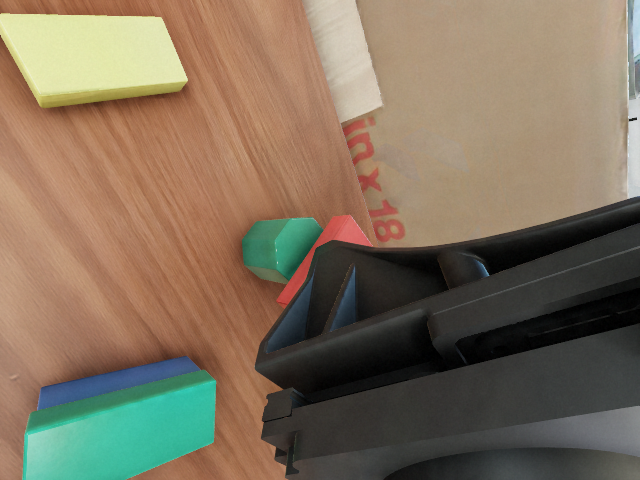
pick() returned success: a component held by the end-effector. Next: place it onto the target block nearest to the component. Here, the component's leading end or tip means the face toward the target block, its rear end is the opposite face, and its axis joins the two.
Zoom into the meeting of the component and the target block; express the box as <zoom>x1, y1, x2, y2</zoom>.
<zoom>250, 200, 420, 370</zoom>
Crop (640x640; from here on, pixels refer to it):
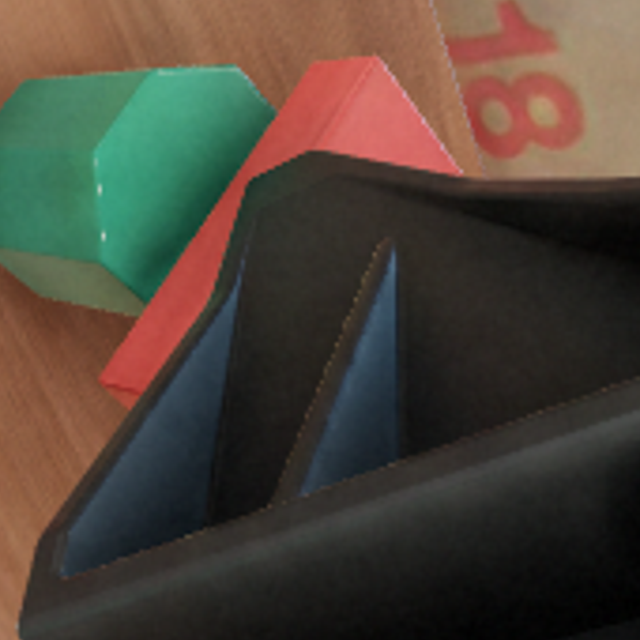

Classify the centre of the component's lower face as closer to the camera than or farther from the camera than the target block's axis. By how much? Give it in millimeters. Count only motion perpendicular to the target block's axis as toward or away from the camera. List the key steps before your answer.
Leading end at (266, 267), target block at (205, 191)
Gap along the axis ≈ 4.5 mm
Pushed straight on, it lands at (247, 264)
Its miss has a component of 49.5 px farther from the camera
Scale that way ≈ 5.1 px/mm
Offset = 49.5 / 5.1 = 9.7 mm
Answer: farther, 9.7 mm

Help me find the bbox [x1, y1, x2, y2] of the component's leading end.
[93, 59, 402, 490]

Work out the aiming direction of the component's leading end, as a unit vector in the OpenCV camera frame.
[-0.66, 0.00, 0.75]
